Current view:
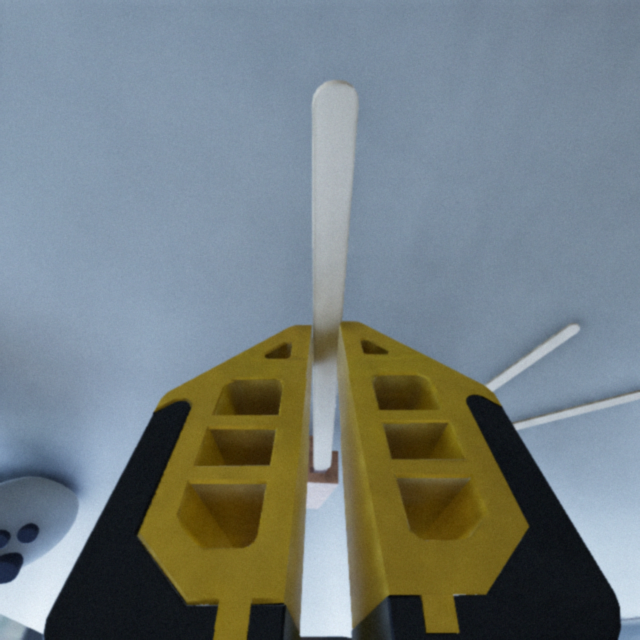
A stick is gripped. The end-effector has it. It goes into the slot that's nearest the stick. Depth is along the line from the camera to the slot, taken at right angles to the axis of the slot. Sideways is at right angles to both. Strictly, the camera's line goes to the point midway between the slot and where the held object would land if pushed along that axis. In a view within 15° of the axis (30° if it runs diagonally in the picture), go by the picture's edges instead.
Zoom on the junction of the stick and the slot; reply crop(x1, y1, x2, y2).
crop(270, 390, 370, 490)
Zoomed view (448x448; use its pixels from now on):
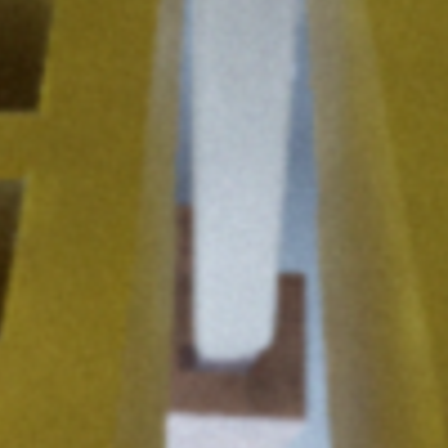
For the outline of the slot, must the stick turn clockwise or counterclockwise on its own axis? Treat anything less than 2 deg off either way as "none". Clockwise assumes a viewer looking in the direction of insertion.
clockwise
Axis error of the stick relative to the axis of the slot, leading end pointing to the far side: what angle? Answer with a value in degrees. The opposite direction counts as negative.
-1
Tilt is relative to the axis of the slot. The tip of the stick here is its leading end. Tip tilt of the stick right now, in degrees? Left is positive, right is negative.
-10°
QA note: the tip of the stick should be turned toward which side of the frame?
Left
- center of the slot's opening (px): (223, 359)
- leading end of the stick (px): (233, 351)
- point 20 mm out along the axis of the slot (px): (261, 296)
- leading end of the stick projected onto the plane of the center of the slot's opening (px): (226, 363)
